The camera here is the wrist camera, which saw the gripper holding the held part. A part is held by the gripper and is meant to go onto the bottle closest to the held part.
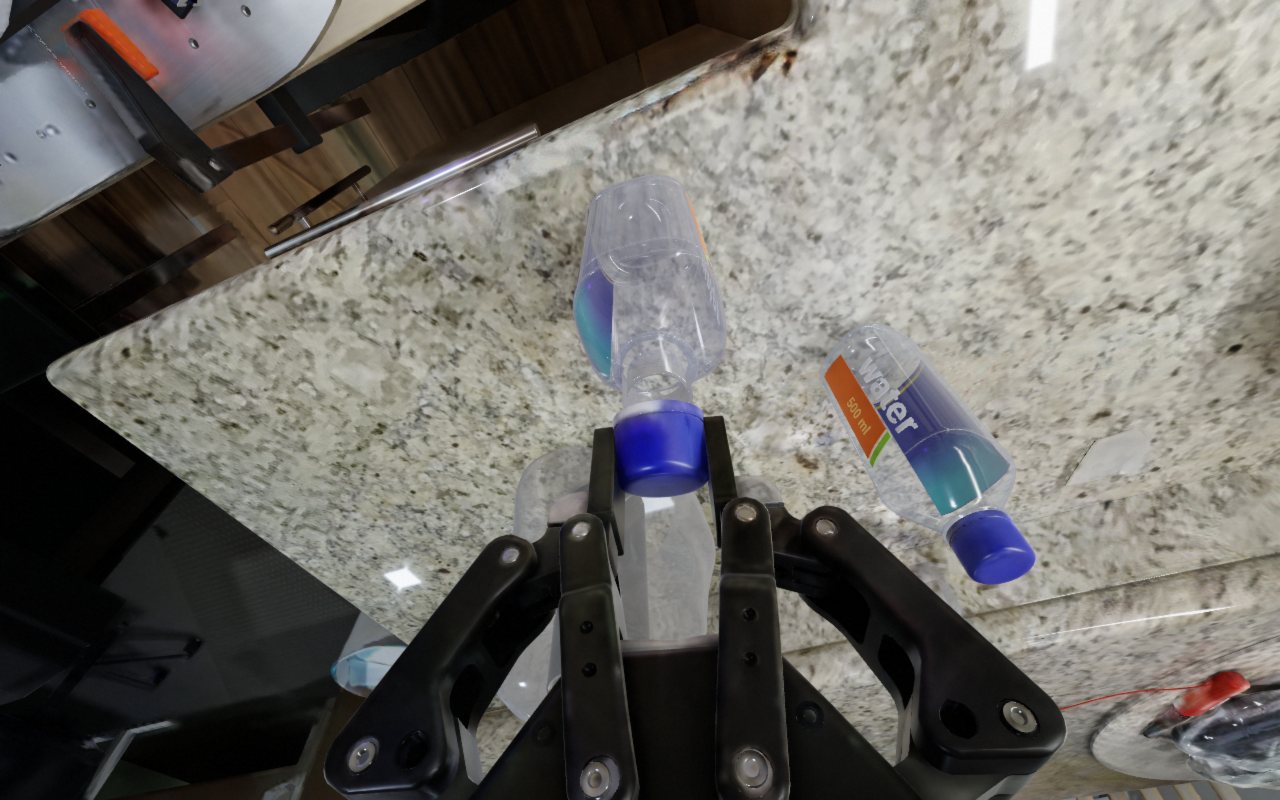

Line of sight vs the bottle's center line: 38°
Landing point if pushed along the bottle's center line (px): (656, 398)
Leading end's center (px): (658, 419)
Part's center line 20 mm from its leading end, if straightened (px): (661, 462)
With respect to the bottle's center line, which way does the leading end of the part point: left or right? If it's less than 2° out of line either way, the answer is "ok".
ok
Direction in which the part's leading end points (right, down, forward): [-0.06, -0.89, 0.45]
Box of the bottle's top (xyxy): [622, 370, 693, 427]
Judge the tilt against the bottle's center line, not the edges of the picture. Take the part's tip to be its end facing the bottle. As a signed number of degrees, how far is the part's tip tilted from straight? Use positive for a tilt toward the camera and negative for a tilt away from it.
+25°
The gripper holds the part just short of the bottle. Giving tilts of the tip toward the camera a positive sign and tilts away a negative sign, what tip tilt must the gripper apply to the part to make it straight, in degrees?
-25°
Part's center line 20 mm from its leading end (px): (662, 476)
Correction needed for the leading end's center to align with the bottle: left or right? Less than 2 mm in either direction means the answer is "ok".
ok
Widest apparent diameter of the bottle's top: 71 px
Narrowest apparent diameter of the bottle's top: 56 px
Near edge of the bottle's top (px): (655, 370)
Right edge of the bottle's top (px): (693, 397)
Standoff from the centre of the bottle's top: 11 mm
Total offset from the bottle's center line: 1 mm
